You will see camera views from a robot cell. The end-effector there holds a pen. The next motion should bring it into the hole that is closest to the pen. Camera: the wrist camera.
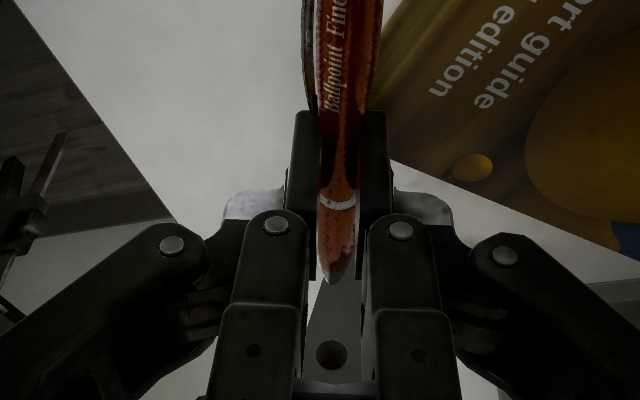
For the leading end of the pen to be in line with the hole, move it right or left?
Right
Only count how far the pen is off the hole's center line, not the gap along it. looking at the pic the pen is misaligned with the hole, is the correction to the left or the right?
to the right
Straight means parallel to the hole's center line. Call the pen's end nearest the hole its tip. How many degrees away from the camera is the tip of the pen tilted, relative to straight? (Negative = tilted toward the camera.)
6°
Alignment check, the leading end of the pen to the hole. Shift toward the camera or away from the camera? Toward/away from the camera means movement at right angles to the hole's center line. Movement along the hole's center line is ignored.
Toward
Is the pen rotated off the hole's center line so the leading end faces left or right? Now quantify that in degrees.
0 degrees
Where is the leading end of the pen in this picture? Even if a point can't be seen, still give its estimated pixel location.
(332,280)
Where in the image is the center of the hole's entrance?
(331,354)
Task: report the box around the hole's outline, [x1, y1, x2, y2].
[315, 340, 347, 369]
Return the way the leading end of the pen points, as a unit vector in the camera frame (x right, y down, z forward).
[-0.02, 0.55, 0.83]
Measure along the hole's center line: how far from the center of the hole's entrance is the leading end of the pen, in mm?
35.1 mm
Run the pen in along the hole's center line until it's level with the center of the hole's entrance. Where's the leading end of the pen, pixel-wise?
(328,330)
